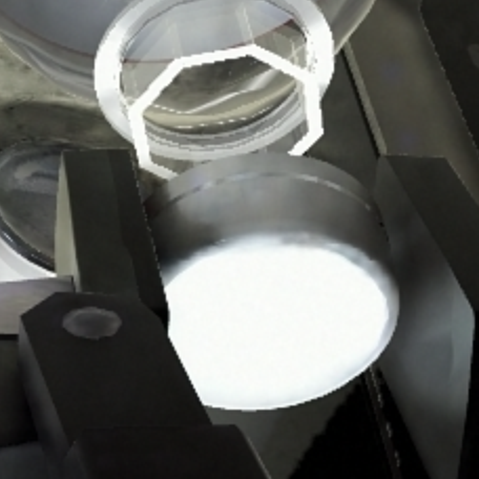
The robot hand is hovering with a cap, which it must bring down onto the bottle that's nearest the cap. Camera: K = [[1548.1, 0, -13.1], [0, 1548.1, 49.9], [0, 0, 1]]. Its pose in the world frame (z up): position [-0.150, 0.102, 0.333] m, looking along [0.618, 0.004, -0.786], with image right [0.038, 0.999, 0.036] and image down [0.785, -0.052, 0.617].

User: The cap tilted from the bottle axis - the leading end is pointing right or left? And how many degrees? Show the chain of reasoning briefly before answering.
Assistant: Leading end at (250, 248)
10 mm back along its center line: (264, 318)
If it were straight, that would be at (266, 318)
The difference has a component of 2.3 px left
At about 9.9 px/mm, that's 2.3 / 9.9 = 0.2 mm
Its back end leans asin(0.2 / 10) = 1° that way, so its leading end points right
Answer: right, 1 degree
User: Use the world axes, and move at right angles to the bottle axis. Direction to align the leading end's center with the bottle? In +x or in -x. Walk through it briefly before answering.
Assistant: Move right ≈ 0.7 mm, along [-0.23, 0.97, 0.00]
Move away from the camera ≈ -2.1 mm, along [0.97, 0.23, 0.00]
x: 0.7 × -0.23 + -2.1 × 0.97 = -2.2 mm
Answer: -x
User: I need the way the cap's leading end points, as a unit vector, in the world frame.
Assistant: [0.00, 0.02, -1.00]
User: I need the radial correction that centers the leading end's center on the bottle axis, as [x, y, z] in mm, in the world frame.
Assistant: [-2.2, 0.2, 0.0]
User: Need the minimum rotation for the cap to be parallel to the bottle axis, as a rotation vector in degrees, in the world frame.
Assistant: [-1, 0, 0]
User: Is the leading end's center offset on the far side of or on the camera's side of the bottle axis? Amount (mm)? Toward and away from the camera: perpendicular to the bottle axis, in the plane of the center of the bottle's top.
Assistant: far side, 2.1 mm
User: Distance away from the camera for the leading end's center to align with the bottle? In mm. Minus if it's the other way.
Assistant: -2.1
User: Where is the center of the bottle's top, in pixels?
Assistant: (227, 123)
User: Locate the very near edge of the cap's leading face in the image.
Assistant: (227, 152)
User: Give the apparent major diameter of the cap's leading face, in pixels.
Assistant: 267 px
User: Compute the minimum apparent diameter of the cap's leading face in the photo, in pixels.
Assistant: 182 px
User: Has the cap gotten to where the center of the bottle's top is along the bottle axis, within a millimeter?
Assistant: no
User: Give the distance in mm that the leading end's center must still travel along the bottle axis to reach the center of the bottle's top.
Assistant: 17.8 mm
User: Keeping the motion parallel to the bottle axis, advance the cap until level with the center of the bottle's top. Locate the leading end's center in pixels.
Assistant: (224, 138)
